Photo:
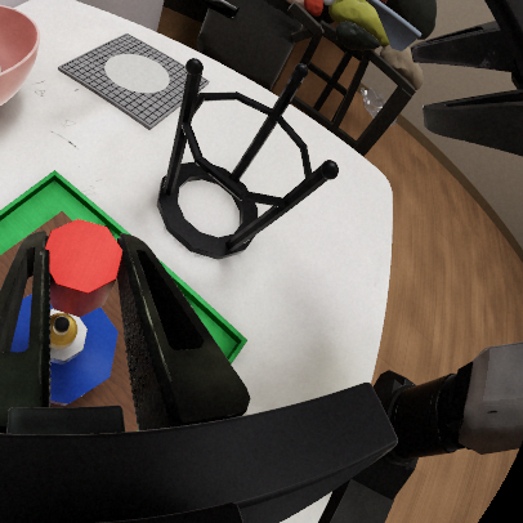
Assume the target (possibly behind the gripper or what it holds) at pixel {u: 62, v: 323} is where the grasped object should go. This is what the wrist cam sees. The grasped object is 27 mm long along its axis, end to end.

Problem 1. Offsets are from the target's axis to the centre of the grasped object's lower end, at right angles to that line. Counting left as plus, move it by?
2 mm

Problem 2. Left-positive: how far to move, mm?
2 mm

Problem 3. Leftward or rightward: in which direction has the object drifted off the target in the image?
Rightward

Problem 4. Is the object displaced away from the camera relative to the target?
Yes
